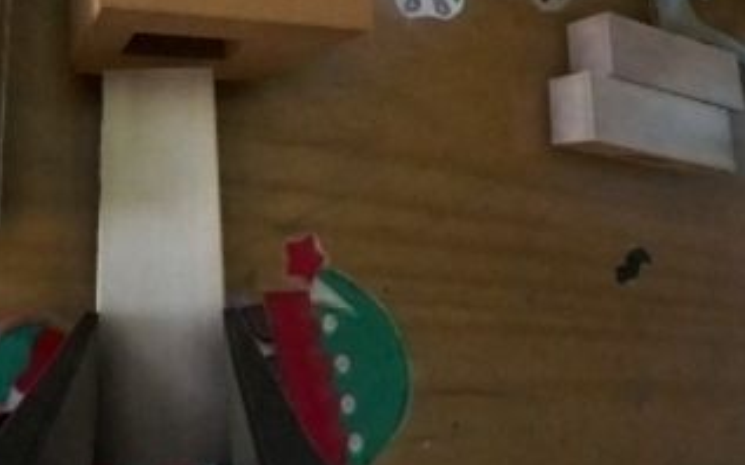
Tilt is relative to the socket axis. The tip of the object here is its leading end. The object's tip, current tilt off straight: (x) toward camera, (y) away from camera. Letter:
y
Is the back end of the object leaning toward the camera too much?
Yes
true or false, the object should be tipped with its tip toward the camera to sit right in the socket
true
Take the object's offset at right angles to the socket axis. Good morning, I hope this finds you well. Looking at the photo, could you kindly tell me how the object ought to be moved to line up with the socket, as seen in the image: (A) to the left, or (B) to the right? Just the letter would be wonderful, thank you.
B
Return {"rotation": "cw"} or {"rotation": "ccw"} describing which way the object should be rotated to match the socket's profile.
{"rotation": "cw"}
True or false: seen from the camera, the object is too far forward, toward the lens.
False
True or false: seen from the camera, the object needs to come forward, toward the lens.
True
